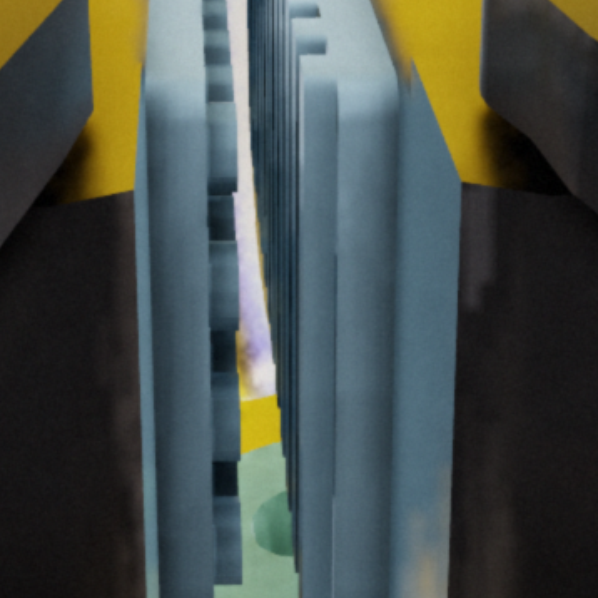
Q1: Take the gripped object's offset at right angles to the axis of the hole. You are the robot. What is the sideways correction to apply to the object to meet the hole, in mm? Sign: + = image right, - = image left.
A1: +2.5 mm
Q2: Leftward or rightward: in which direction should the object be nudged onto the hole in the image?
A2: Rightward
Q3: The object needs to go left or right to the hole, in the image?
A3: Right
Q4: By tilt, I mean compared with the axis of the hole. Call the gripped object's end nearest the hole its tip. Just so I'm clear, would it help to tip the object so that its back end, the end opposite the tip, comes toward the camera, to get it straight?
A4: Yes
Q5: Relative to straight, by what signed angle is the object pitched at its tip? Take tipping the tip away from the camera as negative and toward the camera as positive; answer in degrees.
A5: +26°
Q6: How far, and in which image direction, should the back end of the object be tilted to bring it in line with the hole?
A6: 5° to the left
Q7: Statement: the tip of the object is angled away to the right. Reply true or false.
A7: false
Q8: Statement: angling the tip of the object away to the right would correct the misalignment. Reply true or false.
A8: true
